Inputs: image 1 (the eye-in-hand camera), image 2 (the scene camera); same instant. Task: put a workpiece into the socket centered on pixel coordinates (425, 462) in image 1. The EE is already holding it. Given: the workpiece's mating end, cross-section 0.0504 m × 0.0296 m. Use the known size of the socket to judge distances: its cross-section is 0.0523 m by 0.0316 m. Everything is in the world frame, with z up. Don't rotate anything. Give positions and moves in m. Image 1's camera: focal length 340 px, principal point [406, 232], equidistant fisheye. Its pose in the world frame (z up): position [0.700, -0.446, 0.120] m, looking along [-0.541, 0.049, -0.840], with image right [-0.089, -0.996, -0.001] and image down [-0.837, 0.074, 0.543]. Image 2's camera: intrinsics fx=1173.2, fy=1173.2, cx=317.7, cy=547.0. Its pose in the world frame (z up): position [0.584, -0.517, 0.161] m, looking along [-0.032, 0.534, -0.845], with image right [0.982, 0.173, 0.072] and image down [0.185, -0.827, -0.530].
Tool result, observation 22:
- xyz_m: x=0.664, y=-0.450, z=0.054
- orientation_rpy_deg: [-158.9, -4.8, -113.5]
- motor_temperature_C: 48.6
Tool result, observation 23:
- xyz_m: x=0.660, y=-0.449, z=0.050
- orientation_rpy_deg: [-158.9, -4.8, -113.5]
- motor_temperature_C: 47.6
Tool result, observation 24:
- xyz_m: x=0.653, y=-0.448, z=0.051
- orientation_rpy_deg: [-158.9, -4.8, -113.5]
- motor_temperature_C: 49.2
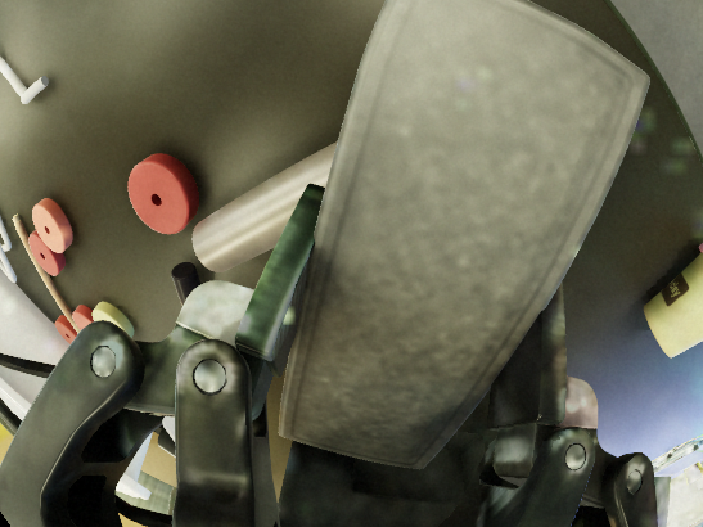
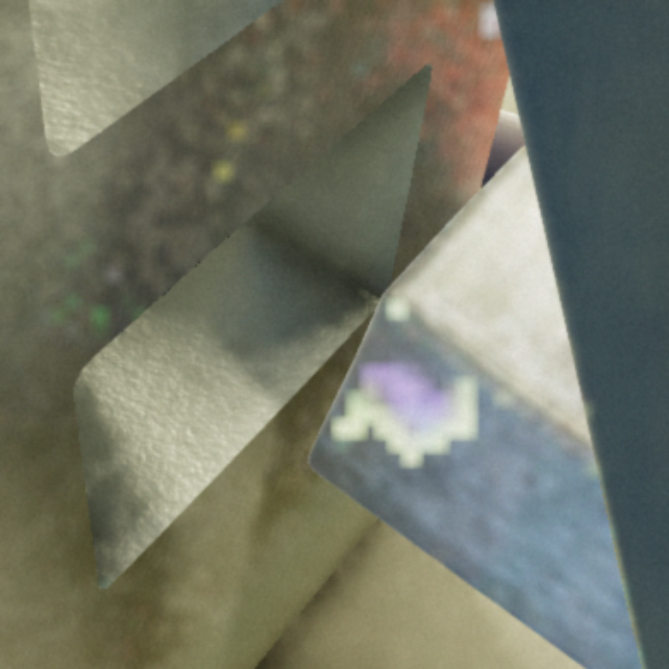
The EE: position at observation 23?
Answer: x=0.660, y=-0.449, z=0.050
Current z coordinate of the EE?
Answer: 0.051
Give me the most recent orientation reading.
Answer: [-158.9, -4.8, -113.5]
